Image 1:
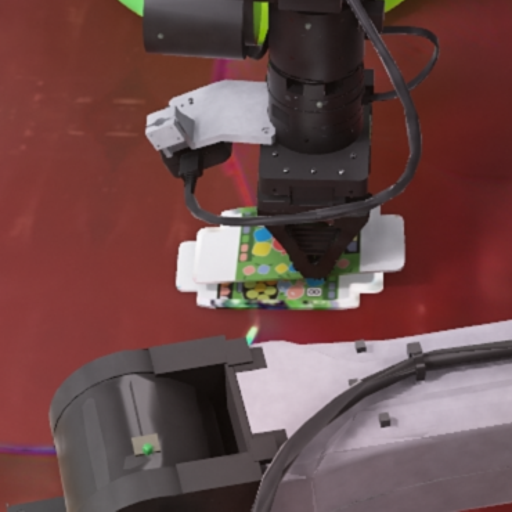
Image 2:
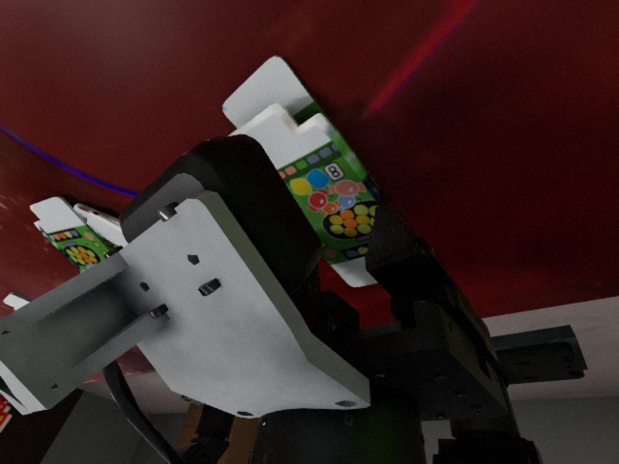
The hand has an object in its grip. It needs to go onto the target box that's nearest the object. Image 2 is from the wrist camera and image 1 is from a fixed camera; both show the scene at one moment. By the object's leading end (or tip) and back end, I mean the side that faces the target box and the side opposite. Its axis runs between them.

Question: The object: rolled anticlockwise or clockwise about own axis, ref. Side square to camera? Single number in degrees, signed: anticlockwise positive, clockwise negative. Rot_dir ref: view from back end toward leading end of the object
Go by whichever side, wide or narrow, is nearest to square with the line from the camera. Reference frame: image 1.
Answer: -9
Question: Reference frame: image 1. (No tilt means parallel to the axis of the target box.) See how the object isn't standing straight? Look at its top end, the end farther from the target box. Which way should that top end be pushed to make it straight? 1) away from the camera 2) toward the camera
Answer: 1
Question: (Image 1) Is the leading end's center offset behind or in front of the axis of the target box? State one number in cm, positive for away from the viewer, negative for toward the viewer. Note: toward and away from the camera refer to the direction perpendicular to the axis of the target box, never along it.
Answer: 0.66
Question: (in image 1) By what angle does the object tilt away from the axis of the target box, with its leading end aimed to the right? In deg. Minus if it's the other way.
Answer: 6
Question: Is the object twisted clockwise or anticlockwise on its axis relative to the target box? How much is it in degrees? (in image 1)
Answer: 1 deg anticlockwise
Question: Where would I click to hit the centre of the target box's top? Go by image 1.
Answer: (279, 273)
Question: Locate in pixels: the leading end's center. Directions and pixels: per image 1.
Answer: (298, 241)
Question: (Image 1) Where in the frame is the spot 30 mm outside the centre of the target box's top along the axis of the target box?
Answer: (277, 239)
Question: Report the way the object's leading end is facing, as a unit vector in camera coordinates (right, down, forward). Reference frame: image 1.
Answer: [0.20, 0.66, 0.72]
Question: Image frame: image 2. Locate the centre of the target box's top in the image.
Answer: (314, 179)
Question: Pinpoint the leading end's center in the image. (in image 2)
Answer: (333, 210)
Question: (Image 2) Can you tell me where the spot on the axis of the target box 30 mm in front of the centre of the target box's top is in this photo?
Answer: (307, 211)
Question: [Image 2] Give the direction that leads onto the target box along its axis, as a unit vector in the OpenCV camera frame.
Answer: [0.13, -0.71, 0.69]
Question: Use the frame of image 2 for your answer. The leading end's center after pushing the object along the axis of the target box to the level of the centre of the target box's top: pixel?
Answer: (335, 188)
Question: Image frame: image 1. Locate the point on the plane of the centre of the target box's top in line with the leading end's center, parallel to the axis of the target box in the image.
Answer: (299, 264)
